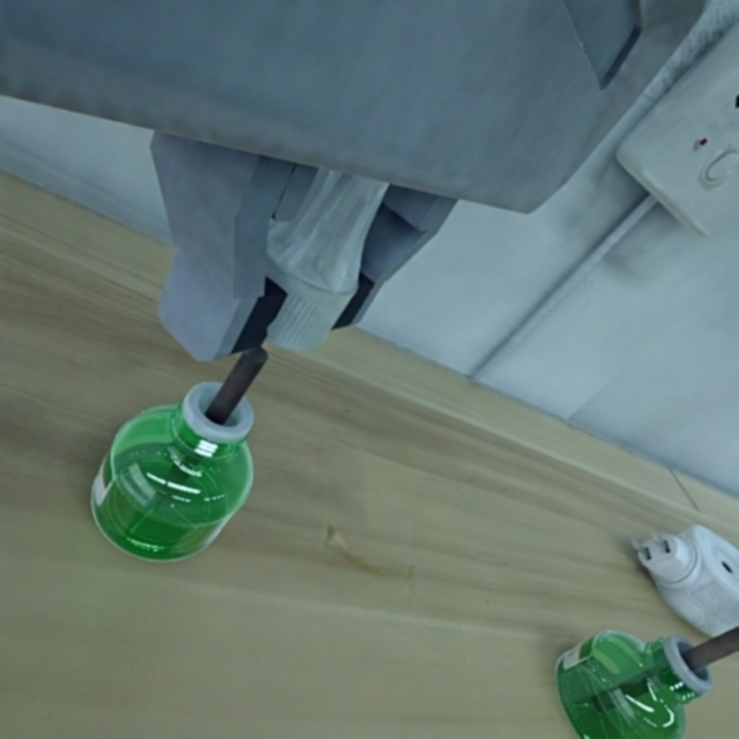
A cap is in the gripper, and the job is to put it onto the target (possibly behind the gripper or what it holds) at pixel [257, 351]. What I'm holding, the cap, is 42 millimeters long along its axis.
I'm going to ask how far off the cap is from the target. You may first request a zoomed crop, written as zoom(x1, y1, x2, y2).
zoom(150, 170, 410, 430)
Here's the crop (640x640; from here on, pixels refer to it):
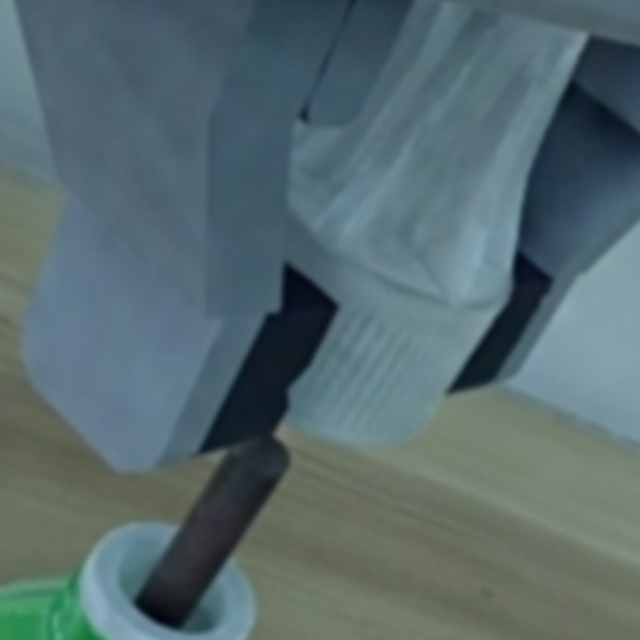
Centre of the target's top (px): (264, 448)
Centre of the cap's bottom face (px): (303, 347)
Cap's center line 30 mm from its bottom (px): (458, 95)
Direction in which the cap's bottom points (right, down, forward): [-0.55, 0.68, 0.49]
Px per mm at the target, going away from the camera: 5.1
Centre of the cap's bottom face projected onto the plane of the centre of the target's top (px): (226, 470)

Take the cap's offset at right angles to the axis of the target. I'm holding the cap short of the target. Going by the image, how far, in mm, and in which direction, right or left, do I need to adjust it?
2 mm, right

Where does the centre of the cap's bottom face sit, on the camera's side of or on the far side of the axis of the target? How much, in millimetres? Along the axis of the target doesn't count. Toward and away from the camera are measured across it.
Camera's side, 7 mm

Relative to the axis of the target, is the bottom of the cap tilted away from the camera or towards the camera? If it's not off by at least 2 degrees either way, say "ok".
ok
